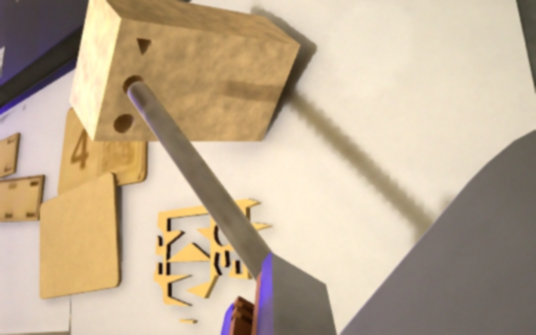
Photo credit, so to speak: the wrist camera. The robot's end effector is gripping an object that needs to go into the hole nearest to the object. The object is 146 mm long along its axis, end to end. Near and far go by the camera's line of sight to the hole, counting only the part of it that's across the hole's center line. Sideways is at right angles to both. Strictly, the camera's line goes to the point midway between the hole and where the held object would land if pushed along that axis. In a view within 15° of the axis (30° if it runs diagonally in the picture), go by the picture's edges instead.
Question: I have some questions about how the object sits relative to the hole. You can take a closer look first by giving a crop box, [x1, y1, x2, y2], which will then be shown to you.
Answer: [80, 40, 210, 170]
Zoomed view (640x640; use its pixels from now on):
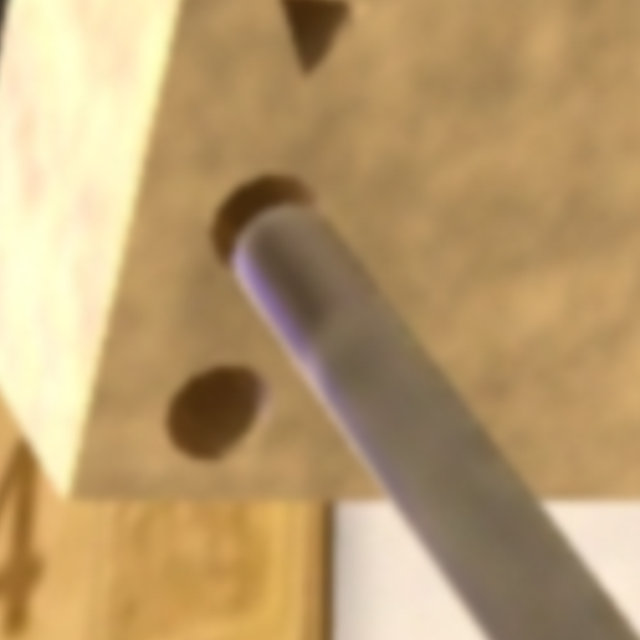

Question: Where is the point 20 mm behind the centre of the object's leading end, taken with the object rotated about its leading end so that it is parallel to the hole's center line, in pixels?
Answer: [392, 395]

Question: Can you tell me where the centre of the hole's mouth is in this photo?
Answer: [267, 226]

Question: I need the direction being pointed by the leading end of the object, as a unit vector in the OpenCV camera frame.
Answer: [-0.51, -0.60, 0.62]

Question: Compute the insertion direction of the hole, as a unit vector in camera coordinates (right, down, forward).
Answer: [-0.52, -0.58, 0.63]

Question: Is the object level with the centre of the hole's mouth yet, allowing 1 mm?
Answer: no

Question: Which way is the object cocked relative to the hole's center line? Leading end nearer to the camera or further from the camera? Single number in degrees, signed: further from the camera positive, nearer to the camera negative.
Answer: -1

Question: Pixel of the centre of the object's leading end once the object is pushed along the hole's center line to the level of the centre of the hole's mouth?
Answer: [228, 174]

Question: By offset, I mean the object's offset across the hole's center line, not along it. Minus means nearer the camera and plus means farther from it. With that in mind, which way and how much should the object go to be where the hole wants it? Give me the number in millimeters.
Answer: +5.9 mm

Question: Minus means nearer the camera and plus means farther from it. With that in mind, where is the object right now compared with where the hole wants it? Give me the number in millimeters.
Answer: -5.9 mm

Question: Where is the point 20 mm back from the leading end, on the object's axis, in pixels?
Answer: [391, 399]

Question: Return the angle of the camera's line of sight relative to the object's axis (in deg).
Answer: 37°

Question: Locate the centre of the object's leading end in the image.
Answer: [285, 251]

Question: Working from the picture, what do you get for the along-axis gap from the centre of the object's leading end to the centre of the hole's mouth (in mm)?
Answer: 11.9 mm

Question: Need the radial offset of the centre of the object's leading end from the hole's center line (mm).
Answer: 5.9 mm
